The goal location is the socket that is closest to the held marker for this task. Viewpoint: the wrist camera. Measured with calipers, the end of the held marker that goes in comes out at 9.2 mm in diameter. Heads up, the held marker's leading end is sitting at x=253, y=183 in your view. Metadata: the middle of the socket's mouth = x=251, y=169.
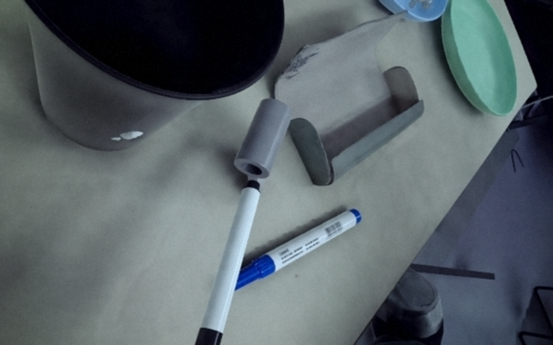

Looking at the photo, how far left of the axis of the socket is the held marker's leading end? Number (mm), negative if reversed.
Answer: -3.9
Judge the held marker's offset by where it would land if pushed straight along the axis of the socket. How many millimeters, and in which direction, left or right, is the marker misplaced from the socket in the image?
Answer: 3.9 mm, right
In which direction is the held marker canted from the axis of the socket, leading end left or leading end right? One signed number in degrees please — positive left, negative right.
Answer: 5
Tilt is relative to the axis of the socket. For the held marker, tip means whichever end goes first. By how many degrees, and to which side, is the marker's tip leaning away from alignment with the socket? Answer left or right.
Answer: 5 degrees, left
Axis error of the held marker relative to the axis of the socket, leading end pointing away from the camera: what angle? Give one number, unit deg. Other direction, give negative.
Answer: 10
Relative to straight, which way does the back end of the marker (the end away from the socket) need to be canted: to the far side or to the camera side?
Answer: Far side
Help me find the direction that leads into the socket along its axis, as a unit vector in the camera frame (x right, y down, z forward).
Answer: [0.32, -0.85, 0.41]
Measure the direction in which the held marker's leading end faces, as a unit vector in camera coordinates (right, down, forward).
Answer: [0.20, -0.80, 0.56]
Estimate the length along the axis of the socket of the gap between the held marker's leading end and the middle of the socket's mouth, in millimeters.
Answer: 7.5 mm
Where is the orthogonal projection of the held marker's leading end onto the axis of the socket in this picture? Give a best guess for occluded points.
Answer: x=246, y=181
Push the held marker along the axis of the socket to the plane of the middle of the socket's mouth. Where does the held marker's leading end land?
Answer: x=258, y=171
